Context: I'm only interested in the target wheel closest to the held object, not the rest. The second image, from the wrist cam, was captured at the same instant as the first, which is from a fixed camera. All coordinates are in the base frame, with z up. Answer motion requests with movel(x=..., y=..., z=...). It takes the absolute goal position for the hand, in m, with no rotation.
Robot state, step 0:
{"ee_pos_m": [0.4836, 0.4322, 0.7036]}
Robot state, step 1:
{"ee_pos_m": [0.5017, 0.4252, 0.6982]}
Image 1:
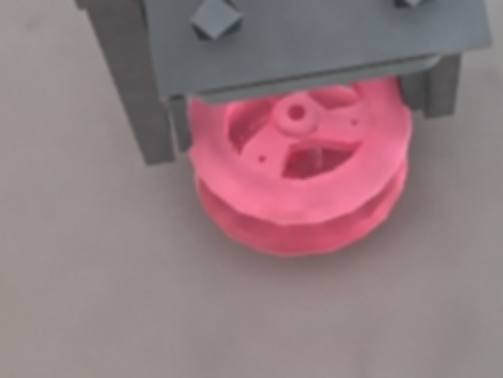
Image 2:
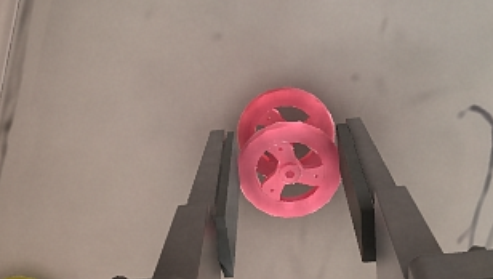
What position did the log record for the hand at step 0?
[0.4836, 0.4322, 0.7036]
